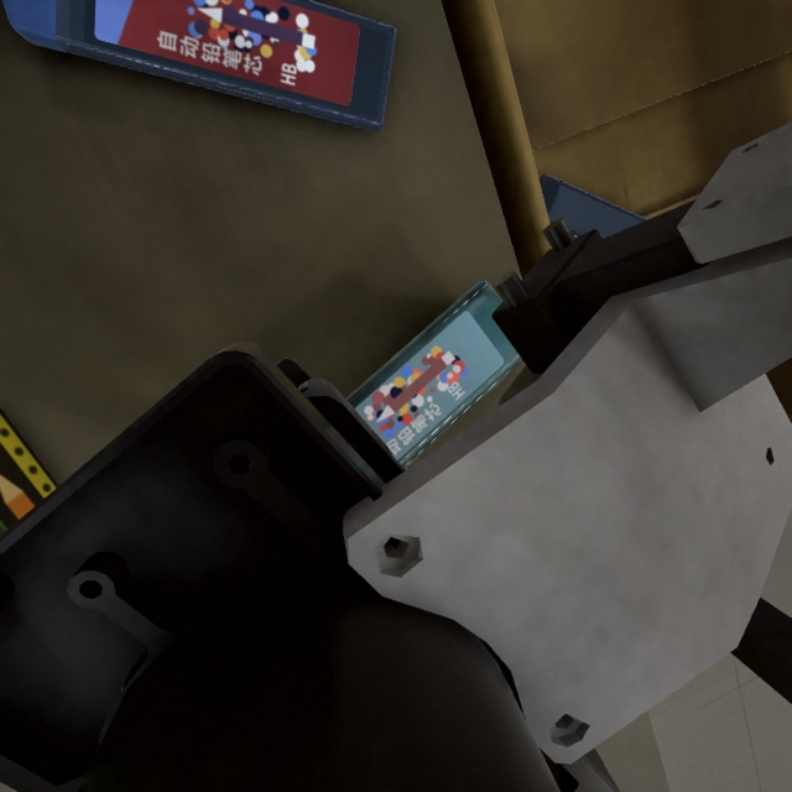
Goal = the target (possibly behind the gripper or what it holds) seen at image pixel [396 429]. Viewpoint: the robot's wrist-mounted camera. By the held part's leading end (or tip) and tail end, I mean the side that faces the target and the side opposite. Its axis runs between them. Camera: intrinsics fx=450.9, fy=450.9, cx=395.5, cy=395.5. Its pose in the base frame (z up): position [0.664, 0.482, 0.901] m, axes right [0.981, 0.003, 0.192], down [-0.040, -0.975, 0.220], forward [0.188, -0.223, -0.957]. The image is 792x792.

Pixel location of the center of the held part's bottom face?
[386, 416]
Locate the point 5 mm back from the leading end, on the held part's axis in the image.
[389, 419]
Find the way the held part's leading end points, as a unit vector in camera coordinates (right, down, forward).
[-0.25, -0.16, 0.96]
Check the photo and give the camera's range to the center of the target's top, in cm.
17.1 cm
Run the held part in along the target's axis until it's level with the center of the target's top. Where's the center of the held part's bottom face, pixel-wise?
[384, 412]
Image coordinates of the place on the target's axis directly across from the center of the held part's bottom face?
[399, 433]
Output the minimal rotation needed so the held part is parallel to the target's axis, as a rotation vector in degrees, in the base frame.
[3, -3, 0]
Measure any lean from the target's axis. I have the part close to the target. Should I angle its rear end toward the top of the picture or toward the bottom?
Bottom
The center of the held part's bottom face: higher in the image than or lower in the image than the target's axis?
higher
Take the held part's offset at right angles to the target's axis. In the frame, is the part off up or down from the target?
up
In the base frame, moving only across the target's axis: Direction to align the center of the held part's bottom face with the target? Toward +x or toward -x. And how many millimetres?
+x, 5 mm
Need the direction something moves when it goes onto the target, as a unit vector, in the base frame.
[0.00, 0.00, -1.00]
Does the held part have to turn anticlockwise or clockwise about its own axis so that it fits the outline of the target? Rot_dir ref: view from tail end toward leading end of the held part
anticlockwise
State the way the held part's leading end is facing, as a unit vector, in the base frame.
[-0.06, -0.06, -1.00]
